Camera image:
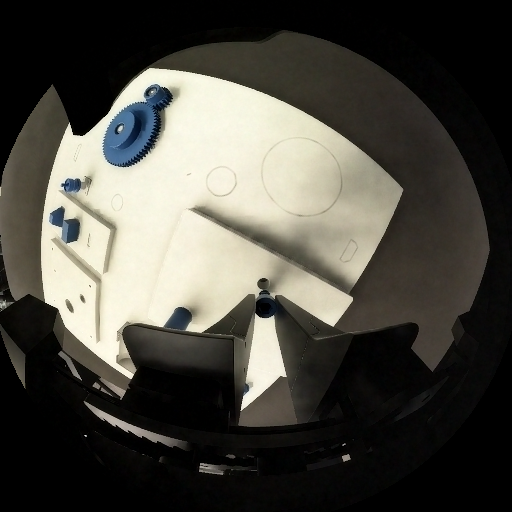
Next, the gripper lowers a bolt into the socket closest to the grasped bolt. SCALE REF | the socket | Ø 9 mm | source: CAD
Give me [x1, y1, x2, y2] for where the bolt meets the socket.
[200, 260, 300, 360]
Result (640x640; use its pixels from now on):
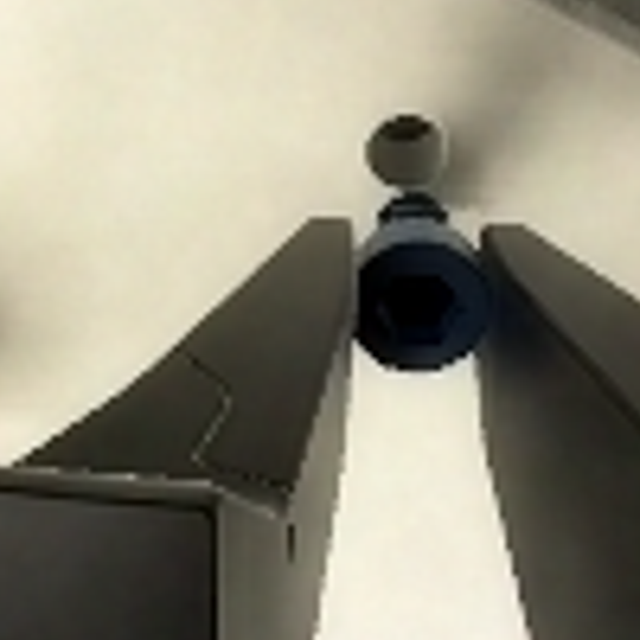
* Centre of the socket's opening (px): [406, 153]
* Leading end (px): [412, 225]
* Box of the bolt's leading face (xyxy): [375, 190, 448, 260]
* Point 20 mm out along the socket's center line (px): [414, 233]
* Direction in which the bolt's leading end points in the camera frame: [0.02, -0.05, 1.00]
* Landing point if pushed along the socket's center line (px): [410, 205]
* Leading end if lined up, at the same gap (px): [408, 171]
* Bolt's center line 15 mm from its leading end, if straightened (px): [418, 292]

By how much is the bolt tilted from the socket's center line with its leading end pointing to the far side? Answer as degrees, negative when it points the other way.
11

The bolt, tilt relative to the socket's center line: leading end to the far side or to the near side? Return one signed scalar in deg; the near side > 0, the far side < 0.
-11

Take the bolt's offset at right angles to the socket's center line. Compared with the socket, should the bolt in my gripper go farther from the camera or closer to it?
It should go closer to the camera.

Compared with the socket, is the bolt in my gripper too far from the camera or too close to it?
It's too far from the camera.
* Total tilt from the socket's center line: 11°
